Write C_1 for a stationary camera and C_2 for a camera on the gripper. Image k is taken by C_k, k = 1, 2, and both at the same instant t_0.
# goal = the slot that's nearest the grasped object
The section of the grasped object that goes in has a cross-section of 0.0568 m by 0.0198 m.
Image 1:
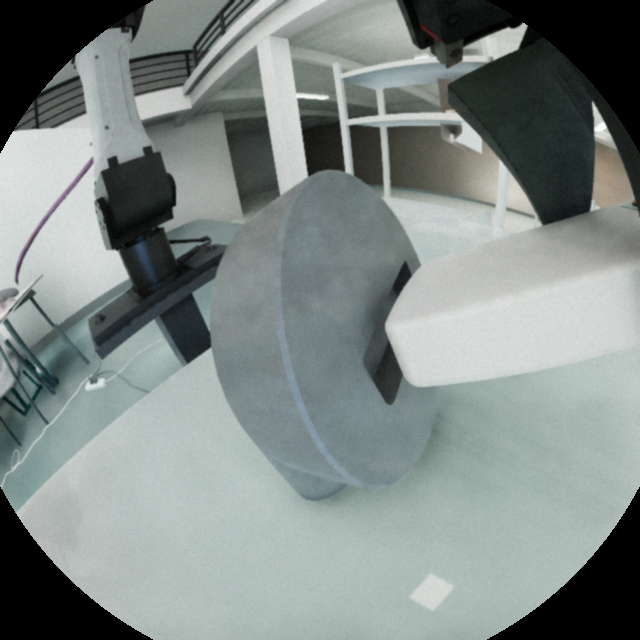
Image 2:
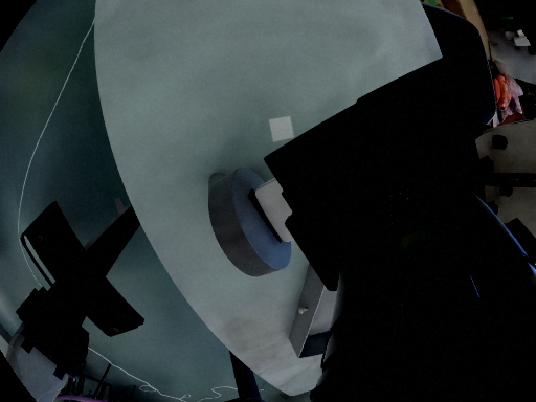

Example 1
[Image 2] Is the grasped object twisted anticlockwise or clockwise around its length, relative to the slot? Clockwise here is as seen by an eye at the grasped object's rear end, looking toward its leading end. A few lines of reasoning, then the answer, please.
Across its leading end, its midline runs from (255, 191) to (283, 237)
Matched to the slot, that would run from (254, 193) to (283, 234)
So it's rolled about 9° clockwise
So: Clockwise

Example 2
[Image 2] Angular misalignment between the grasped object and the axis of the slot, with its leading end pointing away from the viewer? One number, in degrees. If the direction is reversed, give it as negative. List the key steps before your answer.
If it were straight, the grasped object would be seen about 69° from end-on
It's seen about 68° from end-on
Its rear end leans 69 - 68 = 1° toward the viewer, so its leading end points away from the viewer
So: 1

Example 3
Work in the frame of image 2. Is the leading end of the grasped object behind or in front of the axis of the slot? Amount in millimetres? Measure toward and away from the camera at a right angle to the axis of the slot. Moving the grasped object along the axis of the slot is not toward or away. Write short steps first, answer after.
Image 2: leading end at (269, 215), slot at (266, 216)
Image 1: leading end at (412, 312), slot at (401, 320)
Let g be the gap along the axis, d the offset away from image 2's camera, and s the offset downward in image 2
s ≈ 0.3 mm
In image 2 it looks 3.3 mm out along the axis: 0.93 g + 0.37 d = 3.3
In image 1 it looks -1.8 mm across the axis (down is positive): 0.99 d + 0.1 s = -1.8
Solving: g = 4.3 mm, d = -1.8 mm
So: In front, 1.8 mm
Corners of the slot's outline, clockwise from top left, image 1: (404, 257), (421, 300), (390, 413), (359, 357)
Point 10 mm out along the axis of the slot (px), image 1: (430, 314)
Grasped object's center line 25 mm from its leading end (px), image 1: (489, 293)
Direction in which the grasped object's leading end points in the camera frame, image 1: [-0.75, 0.20, 0.63]
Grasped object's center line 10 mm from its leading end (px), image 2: (279, 210)
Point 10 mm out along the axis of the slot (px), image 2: (275, 212)
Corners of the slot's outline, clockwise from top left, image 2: (251, 186), (282, 231), (280, 244), (247, 197)
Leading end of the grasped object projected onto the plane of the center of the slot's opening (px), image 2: (265, 216)
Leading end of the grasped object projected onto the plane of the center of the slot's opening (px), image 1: (399, 314)
